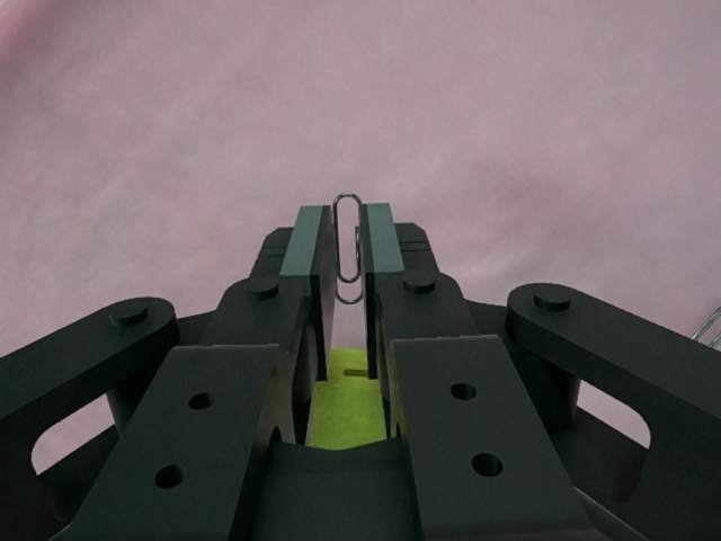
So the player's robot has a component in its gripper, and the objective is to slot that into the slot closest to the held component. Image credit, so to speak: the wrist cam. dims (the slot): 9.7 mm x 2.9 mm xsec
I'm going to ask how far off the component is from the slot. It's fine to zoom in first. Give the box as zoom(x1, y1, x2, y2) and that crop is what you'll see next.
zoom(250, 170, 490, 410)
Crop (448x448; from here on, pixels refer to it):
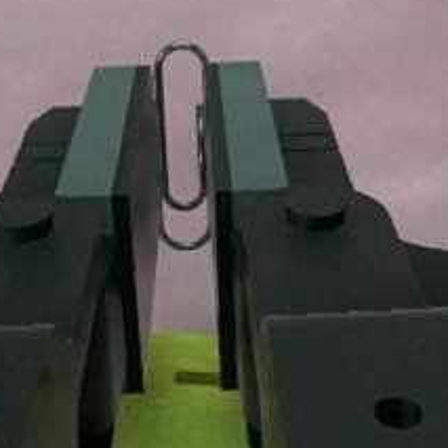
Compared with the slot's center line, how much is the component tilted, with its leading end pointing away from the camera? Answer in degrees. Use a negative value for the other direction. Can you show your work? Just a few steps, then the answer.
Leading end at (187, 250)
20 mm back along its center line: (180, 107)
If it were straight, that would be at (180, 110)
The difference has a component of 2.9 px farther from the camera
At about 2.94 px/mm, that's 2.9 / 2.94 = 1.0 mm
Its back end leans asin(1.0 / 20) = 3° that way, so its leading end points closer to the camera
So: -3
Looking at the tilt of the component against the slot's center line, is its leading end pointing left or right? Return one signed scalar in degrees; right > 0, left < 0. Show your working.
Leading end at (187, 250)
20 mm back along its center line: (180, 107)
If it were straight, that would be at (180, 110)
The difference has a component of 0.5 px left
At about 8.05 px/mm, that's 0.5 / 8.05 = 0.1 mm
Its back end leans asin(0.1 / 20) = 0° that way
So: 0
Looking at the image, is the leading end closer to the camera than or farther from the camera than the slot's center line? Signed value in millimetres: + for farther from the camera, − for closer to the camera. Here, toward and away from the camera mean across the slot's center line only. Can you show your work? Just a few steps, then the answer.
Leading end at (187, 250), slot at (209, 379)
Gap along the axis ≈ 16.0 mm
Pushed straight in, it lands at (191, 350)
Its miss has a component of 29.3 px farther from the camera
Scale that way ≈ 4.38 px/mm
Offset = 29.3 / 4.38 = 6.7 mm
So: 6.7
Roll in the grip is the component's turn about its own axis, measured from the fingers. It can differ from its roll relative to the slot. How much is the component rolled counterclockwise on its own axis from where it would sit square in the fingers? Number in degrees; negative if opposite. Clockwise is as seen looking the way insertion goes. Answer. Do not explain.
1
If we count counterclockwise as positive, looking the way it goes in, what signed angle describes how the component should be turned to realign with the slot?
-9°
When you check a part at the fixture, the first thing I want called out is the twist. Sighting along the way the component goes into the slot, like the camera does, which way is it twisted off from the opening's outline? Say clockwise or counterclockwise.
counterclockwise
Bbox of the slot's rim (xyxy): [173, 370, 245, 387]
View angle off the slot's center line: 53°
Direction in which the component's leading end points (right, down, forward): [0.03, 0.92, 0.39]
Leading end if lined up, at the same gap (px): (205, 276)
